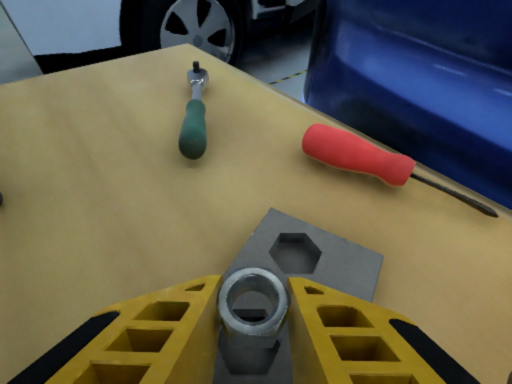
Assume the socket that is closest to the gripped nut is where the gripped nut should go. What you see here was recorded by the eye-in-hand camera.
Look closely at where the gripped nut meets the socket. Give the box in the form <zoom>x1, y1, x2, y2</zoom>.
<zoom>170, 214, 340, 384</zoom>
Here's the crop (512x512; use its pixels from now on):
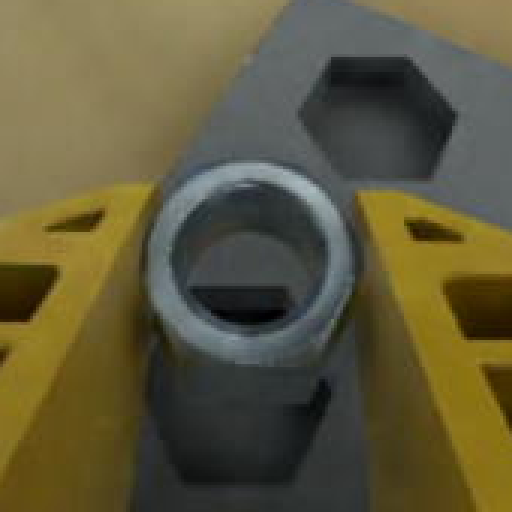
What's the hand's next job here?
Tilt the gripped nut's rear end 4° closer to the camera, pivoting on its leading end. Shift the gripped nut 2 mm left and 2 mm closer to the camera. Then guide it straight in.
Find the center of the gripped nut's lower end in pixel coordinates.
[248, 299]
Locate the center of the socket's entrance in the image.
[237, 377]
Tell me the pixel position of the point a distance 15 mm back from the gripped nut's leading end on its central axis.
[250, 235]
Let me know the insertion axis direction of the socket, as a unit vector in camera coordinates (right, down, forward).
[0.00, 0.70, 0.72]
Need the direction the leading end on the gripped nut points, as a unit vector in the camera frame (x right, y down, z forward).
[-0.02, 0.74, 0.67]
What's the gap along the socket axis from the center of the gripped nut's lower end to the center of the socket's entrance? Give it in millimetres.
Can't tell exactly when looking along the axis: about 14 to 27 mm. A side view would help.
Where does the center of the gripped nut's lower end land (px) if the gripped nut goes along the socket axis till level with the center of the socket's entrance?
[250, 359]
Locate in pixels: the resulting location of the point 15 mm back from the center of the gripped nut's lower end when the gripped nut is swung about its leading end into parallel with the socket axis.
[246, 245]
